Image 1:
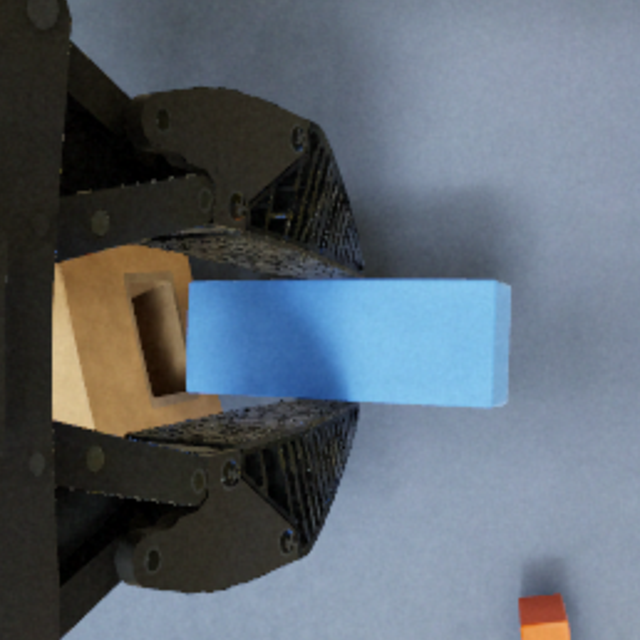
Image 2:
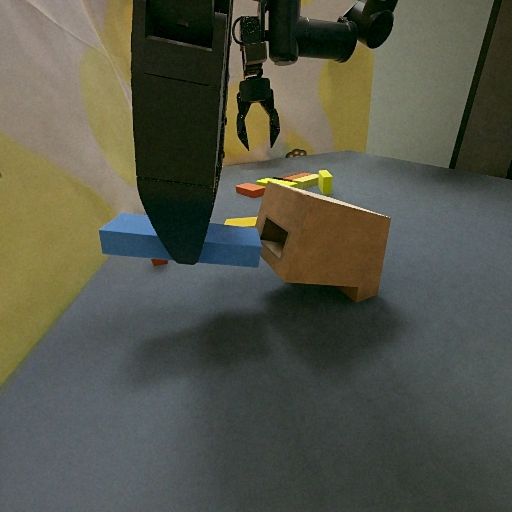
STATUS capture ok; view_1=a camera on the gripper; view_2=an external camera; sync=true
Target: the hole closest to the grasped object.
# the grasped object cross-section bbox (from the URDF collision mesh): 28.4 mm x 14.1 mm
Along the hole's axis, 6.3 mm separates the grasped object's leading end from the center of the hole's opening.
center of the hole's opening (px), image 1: (161, 337)
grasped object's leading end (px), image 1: (201, 337)
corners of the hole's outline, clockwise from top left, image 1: (128, 283), (170, 280), (194, 389), (153, 398)
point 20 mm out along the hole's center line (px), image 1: (212, 317)
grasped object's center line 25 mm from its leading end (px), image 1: (280, 338)
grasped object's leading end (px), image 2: (258, 246)
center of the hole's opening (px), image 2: (272, 236)
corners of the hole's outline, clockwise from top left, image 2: (266, 217), (288, 232), (279, 258), (259, 239)
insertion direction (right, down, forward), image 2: [0.89, 0.10, 0.44]
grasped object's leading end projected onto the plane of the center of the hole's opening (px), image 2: (266, 248)
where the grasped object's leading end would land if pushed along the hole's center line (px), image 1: (186, 343)

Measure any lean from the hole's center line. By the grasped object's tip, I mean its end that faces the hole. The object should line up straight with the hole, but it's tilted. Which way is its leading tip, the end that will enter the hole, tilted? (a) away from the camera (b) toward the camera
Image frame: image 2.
b

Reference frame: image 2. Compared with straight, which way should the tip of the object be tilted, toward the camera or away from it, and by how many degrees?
Away from the camera, 17°

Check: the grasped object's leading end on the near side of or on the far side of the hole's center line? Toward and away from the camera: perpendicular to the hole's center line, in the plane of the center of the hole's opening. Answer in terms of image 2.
far side

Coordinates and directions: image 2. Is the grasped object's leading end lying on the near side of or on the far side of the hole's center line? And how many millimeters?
4.9 mm to the far side

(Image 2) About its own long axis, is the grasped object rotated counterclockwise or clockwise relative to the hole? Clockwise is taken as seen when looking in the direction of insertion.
clockwise

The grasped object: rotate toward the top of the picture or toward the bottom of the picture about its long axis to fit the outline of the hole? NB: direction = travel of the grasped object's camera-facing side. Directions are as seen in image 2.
up

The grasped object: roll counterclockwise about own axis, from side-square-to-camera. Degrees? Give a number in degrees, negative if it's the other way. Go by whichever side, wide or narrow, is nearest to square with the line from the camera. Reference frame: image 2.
-25

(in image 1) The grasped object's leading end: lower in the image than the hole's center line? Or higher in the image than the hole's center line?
lower
